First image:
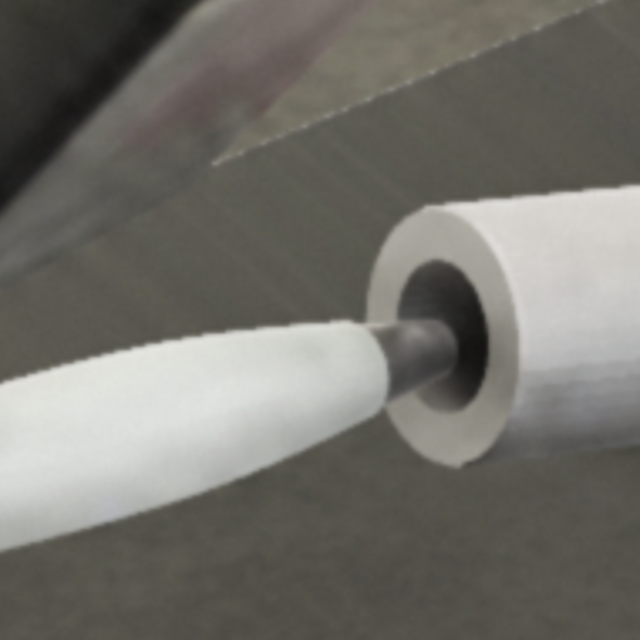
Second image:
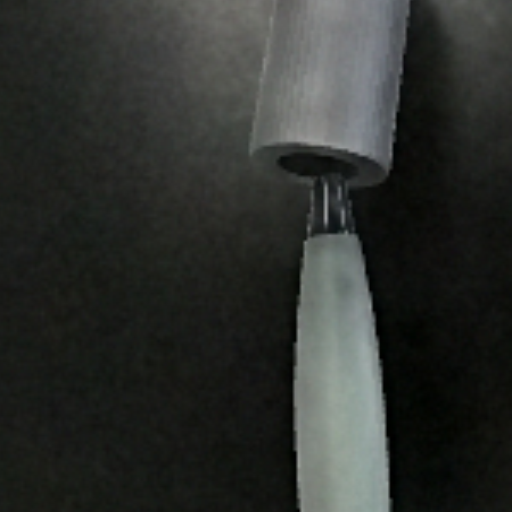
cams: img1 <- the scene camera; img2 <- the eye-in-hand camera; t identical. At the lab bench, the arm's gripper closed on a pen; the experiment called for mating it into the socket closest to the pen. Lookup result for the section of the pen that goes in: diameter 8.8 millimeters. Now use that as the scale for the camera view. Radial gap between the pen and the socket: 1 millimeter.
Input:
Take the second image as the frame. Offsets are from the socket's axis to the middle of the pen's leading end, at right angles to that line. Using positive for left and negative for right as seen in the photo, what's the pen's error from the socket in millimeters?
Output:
-1.5 mm
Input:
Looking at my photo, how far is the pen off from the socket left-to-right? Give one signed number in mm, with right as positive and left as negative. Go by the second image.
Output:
+1.5 mm
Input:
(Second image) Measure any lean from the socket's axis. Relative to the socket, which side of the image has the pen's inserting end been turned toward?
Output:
Left
